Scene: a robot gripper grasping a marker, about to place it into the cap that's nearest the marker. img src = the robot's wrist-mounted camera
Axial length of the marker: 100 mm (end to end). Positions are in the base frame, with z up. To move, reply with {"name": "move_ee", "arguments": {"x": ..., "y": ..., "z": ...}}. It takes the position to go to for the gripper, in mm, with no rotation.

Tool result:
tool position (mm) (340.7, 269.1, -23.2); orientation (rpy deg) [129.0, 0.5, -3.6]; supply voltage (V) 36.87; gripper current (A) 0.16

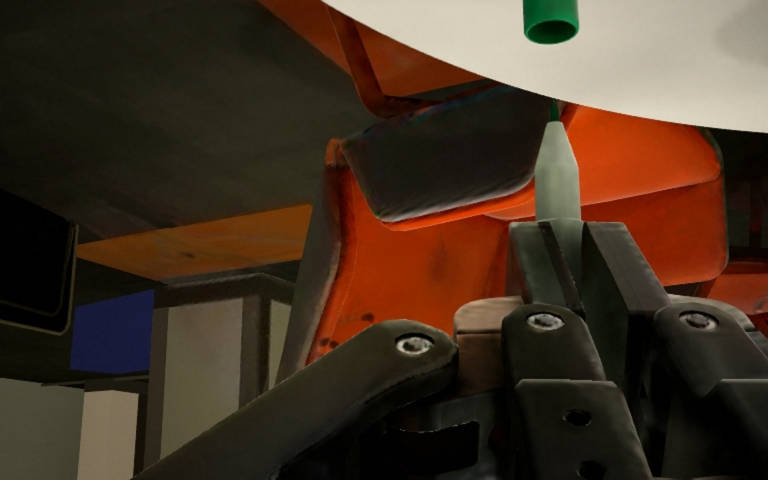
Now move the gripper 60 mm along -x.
{"name": "move_ee", "arguments": {"x": 280.7, "y": 269.1, "z": -23.2}}

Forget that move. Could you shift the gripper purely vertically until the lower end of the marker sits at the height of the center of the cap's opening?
{"name": "move_ee", "arguments": {"x": 340.7, "y": 269.1, "z": -36.5}}
